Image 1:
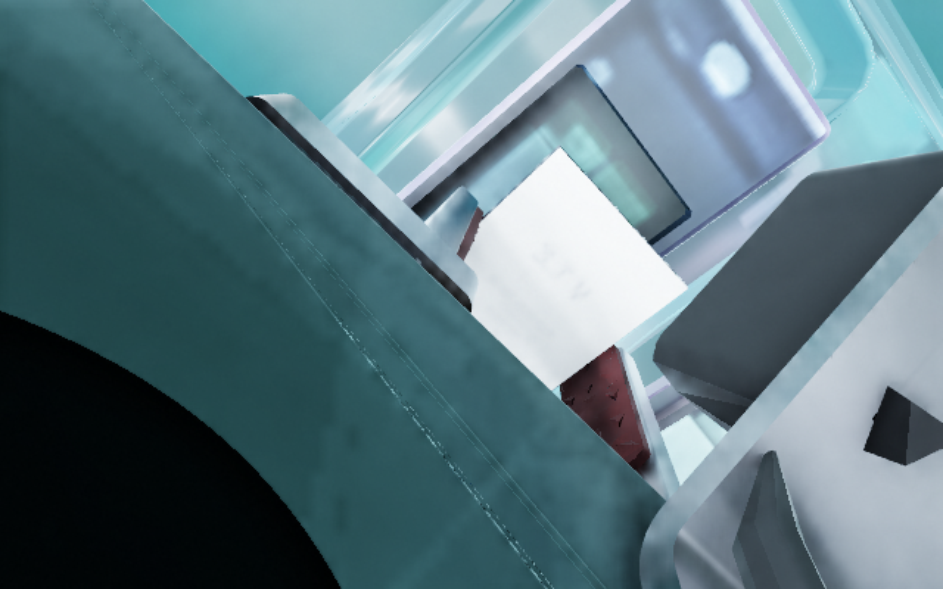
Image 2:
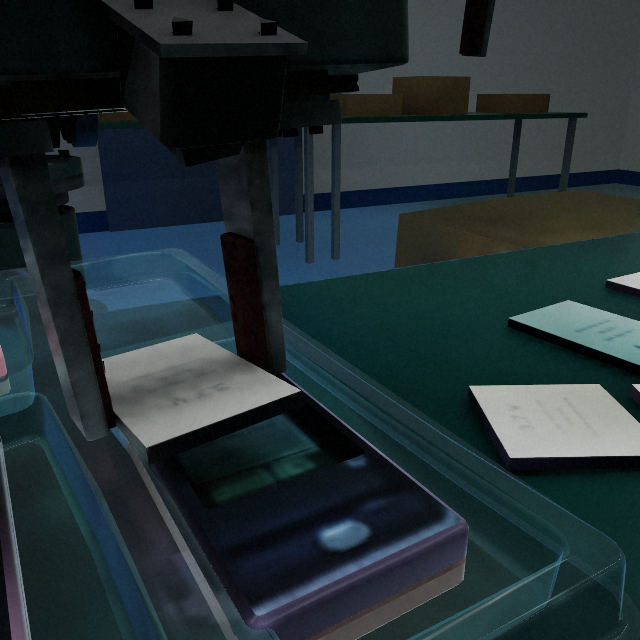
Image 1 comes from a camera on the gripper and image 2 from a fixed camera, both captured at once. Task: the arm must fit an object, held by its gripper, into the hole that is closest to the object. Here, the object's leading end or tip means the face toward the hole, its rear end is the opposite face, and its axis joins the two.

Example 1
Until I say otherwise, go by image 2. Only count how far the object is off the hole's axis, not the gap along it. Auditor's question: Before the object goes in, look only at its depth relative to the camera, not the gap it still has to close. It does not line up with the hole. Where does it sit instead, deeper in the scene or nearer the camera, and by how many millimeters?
Deeper in the scene, 7.5 mm
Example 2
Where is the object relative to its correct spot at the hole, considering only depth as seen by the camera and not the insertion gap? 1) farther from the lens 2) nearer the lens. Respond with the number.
1
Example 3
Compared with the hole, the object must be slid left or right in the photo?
Right
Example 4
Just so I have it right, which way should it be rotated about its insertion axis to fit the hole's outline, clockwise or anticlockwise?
Clockwise
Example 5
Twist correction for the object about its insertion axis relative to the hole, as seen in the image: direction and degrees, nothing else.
clockwise 4°
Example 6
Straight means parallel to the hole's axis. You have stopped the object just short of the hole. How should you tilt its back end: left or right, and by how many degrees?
Right, 4°
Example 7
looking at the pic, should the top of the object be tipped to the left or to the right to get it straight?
right
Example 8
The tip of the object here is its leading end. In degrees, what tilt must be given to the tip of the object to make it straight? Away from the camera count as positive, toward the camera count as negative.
+4°
